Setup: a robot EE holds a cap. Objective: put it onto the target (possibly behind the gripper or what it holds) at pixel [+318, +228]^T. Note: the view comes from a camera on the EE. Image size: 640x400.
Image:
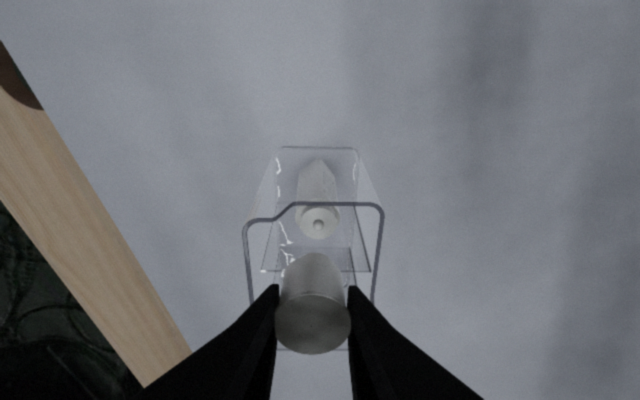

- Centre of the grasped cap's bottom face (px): (312, 277)
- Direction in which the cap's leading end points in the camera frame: [-0.01, -0.39, 0.92]
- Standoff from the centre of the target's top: 33.1 mm
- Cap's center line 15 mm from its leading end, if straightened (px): (312, 304)
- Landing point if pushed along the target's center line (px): (313, 233)

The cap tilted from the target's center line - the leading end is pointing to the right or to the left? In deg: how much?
0°

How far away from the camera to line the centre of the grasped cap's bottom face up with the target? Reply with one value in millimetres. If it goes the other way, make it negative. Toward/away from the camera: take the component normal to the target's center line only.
-3.2

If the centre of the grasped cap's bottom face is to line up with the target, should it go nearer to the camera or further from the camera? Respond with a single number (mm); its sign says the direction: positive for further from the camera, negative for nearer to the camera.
-3.2

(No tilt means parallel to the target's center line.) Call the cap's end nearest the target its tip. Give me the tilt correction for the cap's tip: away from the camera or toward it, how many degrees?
Toward the camera, 4°

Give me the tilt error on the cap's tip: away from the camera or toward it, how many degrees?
Away from the camera, 4°
